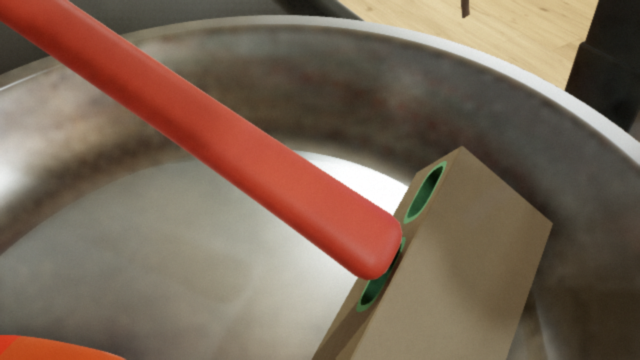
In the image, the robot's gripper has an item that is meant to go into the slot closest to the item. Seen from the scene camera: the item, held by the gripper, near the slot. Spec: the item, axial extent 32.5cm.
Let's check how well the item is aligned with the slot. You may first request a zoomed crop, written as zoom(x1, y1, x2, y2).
zoom(160, 0, 490, 330)
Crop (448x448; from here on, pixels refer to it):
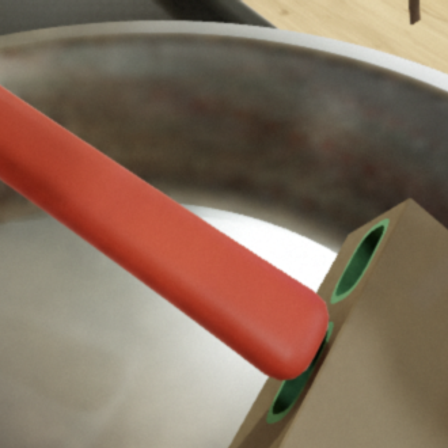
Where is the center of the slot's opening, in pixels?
[300, 370]
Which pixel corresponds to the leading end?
[315, 349]
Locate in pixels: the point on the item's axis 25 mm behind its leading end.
[210, 276]
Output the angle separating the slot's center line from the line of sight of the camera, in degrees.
71°
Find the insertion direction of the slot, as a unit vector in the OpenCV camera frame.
[0.77, 0.62, 0.13]
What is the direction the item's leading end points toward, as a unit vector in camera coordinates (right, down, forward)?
[0.82, 0.57, 0.04]
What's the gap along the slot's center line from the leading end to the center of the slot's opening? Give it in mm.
2 mm
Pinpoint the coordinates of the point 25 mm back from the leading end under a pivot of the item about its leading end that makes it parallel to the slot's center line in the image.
[217, 270]
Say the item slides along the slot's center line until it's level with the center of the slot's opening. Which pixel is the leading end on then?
[323, 355]
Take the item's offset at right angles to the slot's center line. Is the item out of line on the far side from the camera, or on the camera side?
On the camera side, 5 mm.
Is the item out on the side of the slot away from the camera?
No
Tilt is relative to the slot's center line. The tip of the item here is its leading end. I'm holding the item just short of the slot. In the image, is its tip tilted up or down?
Up
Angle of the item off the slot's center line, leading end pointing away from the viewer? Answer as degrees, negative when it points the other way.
-5
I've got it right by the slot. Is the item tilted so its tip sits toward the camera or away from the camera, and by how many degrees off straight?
Tip toward the camera, 5°
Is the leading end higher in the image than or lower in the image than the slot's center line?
higher
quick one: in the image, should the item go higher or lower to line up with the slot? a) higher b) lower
b
